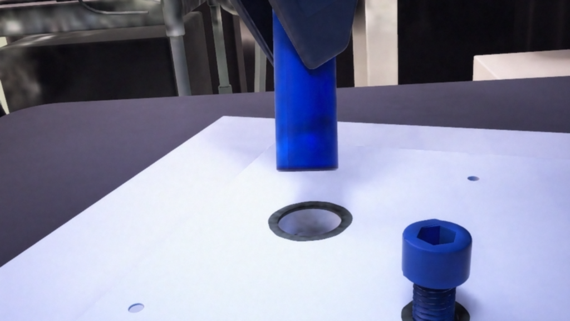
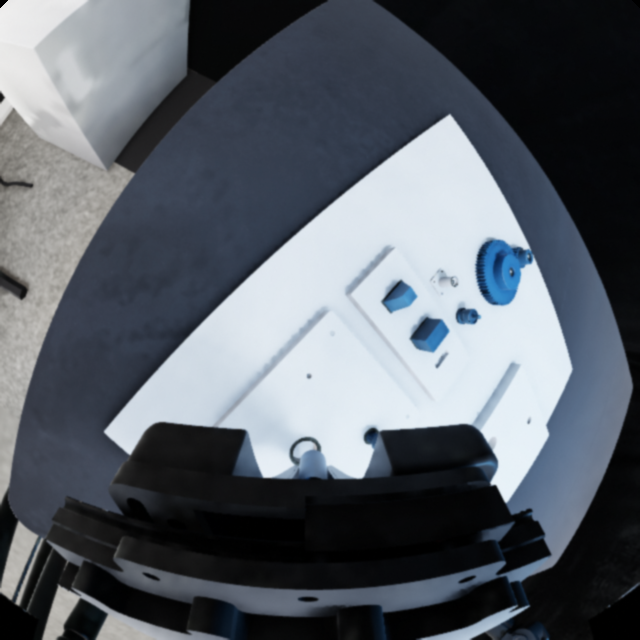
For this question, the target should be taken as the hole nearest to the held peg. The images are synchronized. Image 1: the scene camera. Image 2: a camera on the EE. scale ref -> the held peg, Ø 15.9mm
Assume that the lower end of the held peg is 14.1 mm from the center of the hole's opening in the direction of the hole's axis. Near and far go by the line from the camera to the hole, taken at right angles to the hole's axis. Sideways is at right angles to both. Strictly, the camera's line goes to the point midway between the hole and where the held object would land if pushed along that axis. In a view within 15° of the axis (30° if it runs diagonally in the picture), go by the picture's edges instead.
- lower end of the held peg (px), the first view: (307, 171)
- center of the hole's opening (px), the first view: (309, 219)
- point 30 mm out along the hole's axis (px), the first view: (301, 112)
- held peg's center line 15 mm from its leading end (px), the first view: (305, 112)
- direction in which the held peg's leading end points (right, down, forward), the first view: [0.02, 1.00, -0.01]
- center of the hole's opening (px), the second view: (305, 452)
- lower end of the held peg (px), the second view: (313, 461)
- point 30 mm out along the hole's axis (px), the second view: (322, 474)
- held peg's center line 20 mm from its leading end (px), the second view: (313, 472)
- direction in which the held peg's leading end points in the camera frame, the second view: [-0.02, 0.15, 0.99]
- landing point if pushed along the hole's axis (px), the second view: (305, 451)
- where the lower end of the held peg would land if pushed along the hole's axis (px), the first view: (310, 219)

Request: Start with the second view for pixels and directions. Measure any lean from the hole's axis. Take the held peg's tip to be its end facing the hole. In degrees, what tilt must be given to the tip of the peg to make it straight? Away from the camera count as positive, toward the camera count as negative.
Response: -21°

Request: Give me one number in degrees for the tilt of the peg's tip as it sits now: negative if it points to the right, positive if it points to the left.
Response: -10°

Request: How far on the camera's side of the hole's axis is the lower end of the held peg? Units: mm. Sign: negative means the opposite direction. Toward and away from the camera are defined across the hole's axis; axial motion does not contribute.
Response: 0.2

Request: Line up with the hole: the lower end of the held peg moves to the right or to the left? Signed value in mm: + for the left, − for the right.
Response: 0.4

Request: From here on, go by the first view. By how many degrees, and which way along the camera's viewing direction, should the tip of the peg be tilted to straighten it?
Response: 23° away from the camera
